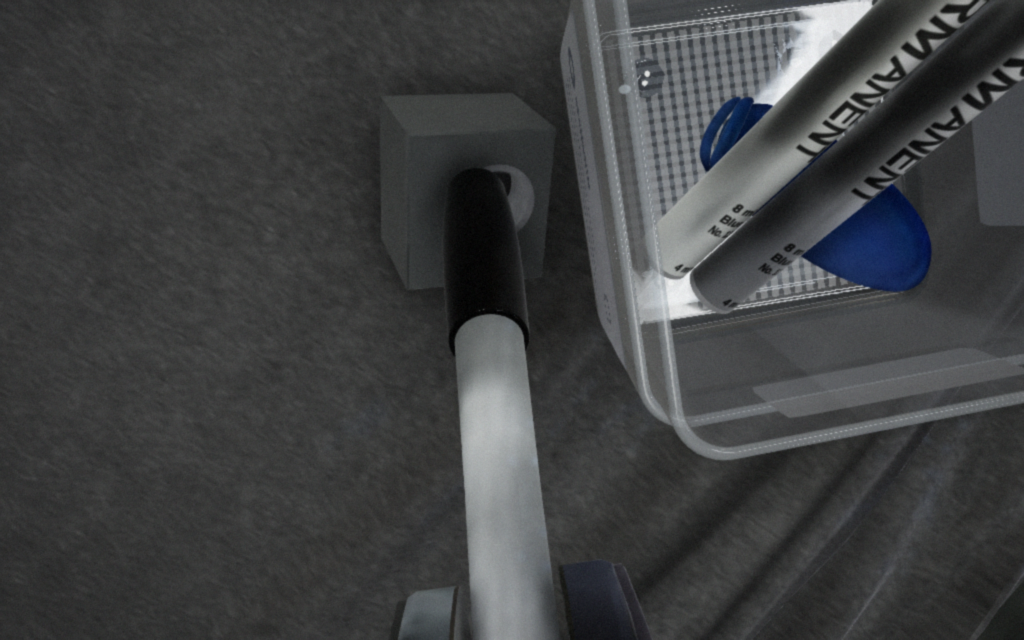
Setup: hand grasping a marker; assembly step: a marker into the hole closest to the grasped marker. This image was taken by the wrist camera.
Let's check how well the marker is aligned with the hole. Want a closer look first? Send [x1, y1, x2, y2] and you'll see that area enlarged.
[370, 100, 660, 390]
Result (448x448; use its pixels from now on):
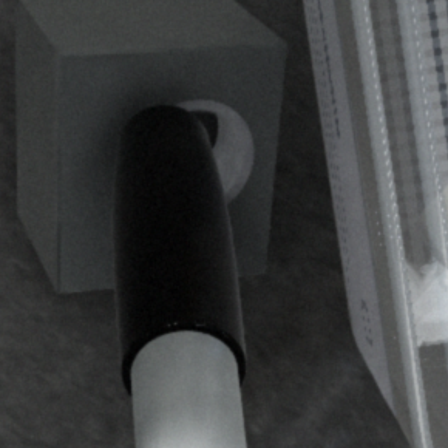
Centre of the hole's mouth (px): (193, 161)
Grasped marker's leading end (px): (163, 141)
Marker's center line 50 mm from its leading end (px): (183, 361)
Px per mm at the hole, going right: 6.4
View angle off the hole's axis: 29 deg
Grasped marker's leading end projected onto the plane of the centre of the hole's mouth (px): (156, 133)
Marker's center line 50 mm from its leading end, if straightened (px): (293, 303)

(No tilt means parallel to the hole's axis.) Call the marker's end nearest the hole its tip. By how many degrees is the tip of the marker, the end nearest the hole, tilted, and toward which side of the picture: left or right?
14° to the right

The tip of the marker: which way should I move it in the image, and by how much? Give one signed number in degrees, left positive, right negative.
14°

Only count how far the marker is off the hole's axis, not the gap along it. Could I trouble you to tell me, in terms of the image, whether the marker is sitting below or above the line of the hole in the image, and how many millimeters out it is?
Above, 5.2 mm

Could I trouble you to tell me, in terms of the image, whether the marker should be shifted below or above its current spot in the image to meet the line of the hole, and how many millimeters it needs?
Below, 5.2 mm

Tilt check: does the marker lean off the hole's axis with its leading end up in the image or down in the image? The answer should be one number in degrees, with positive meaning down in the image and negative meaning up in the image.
-7
